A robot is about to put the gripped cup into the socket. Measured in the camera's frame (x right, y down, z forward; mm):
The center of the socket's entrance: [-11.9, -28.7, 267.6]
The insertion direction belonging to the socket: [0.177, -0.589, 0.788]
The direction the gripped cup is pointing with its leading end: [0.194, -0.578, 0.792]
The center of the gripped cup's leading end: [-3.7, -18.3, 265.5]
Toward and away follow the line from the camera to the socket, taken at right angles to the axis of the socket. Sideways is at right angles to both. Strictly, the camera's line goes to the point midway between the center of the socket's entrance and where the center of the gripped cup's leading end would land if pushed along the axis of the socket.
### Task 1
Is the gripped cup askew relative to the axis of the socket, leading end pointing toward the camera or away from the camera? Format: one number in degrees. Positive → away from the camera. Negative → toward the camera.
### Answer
+0.3

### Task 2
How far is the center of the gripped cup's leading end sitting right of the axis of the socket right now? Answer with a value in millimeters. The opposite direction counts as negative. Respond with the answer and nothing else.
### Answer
+11.3

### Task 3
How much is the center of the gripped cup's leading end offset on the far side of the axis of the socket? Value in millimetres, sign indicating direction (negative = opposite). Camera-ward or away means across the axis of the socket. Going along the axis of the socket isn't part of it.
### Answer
+3.6

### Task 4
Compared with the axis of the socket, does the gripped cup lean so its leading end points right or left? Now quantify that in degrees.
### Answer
Right, 1.2°
